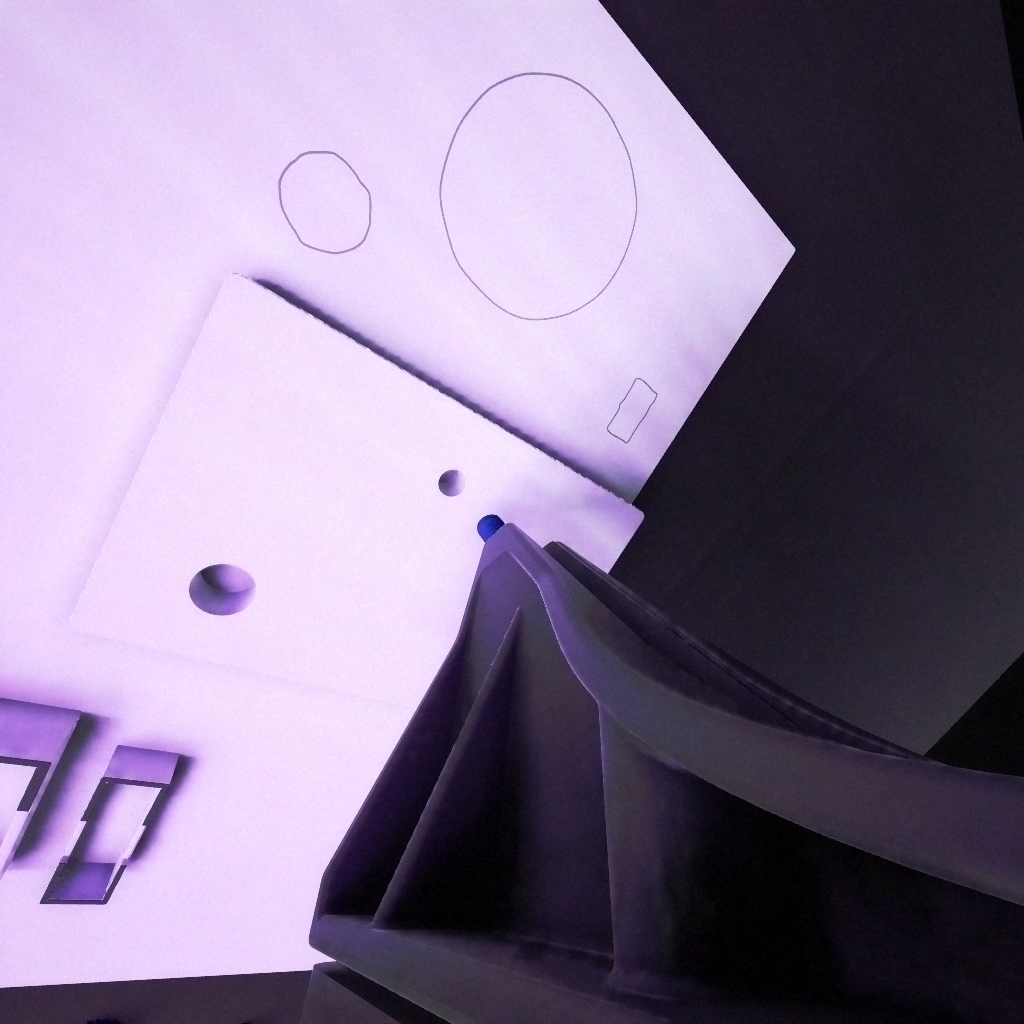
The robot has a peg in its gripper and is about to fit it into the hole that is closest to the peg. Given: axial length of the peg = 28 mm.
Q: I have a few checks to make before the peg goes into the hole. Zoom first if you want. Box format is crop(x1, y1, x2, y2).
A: crop(410, 450, 530, 570)
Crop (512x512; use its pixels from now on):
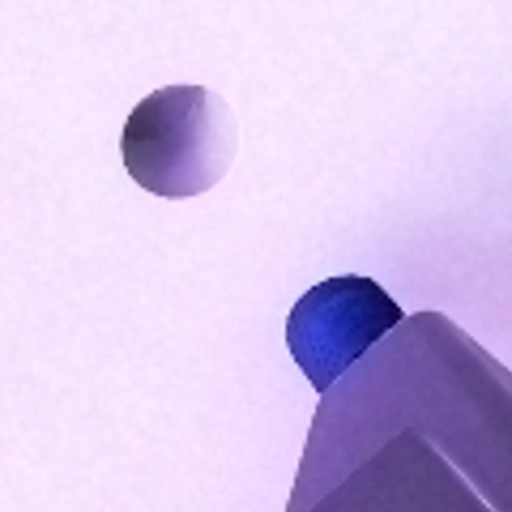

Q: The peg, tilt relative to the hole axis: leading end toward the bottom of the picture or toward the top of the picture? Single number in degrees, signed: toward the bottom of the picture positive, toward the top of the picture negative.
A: -0.6
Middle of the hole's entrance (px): (181, 142)
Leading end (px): (338, 323)
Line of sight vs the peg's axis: 30.1 degrees

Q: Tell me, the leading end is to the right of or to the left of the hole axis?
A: Right

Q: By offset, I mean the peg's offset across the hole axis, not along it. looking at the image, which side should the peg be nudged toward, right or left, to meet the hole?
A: left

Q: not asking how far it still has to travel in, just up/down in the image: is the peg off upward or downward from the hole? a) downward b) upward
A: a

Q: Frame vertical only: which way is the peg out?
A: Toward the bottom
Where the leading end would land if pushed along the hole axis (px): (267, 231)
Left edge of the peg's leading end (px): (282, 331)
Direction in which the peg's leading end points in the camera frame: [-0.35, -0.37, 0.86]
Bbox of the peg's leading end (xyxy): [283, 271, 392, 375]
